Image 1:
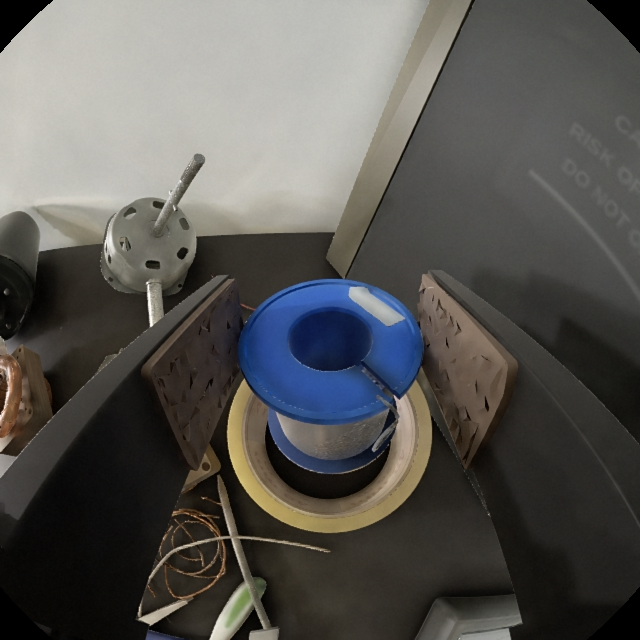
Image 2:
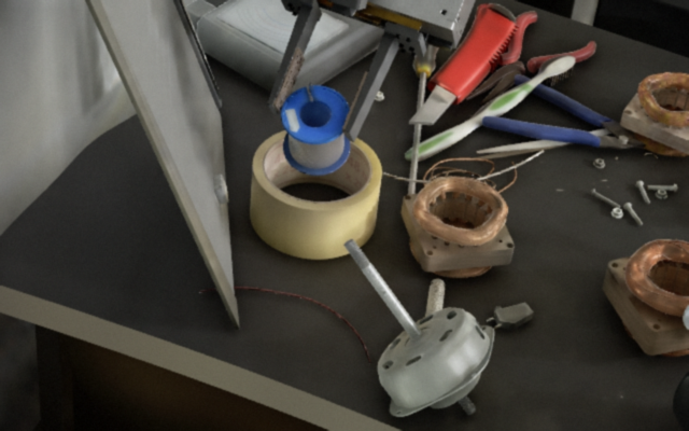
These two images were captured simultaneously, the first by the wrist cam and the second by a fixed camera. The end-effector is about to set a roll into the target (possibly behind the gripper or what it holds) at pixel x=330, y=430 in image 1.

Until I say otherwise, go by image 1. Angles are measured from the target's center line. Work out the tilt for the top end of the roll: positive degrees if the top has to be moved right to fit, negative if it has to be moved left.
+2.1°
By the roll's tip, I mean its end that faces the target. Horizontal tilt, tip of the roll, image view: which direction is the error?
Right
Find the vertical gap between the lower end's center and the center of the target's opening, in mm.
22.6
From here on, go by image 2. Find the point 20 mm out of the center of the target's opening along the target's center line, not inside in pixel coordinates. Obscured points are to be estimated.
x=319, y=146
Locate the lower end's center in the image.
x=316, y=147
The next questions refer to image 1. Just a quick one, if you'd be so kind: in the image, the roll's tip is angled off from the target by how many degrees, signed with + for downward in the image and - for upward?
+18.9°
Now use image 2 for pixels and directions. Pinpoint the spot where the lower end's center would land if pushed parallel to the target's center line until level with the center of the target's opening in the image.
x=314, y=170
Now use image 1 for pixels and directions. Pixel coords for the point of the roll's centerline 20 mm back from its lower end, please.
x=331, y=384
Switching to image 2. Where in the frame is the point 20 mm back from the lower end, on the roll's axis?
x=316, y=132
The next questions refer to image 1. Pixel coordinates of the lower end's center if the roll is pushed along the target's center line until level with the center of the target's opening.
x=331, y=419
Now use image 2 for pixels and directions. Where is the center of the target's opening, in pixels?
x=317, y=166
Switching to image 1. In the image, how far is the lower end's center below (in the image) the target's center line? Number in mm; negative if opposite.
-5.1
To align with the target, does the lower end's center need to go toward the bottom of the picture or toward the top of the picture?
Down
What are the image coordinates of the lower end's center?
x=332, y=412
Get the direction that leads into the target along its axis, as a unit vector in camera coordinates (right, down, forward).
[0.01, 0.45, 0.89]
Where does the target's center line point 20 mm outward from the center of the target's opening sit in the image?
x=331, y=426
